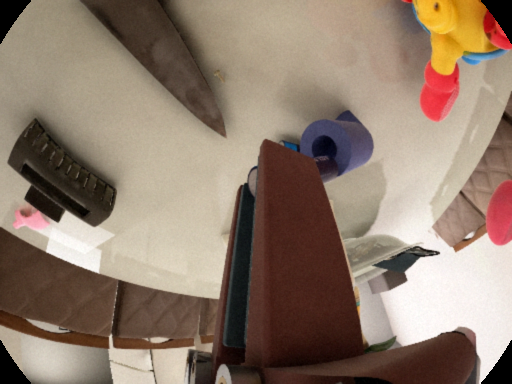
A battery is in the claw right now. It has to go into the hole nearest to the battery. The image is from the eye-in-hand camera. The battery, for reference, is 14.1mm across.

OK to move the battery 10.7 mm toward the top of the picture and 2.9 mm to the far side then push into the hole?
No. Tilt the battery's tail end 3.1 degrees toward the bottom of the picture, pivoting on its leading end. Then make that move, and guide it straight in.
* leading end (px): (327, 168)
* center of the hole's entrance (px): (323, 149)
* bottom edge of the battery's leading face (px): (330, 181)
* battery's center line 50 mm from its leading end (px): (256, 185)
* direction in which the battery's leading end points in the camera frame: [0.76, -0.20, 0.62]
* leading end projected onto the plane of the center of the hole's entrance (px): (333, 166)
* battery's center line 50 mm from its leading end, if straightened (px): (260, 192)
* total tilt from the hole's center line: 3.4 degrees
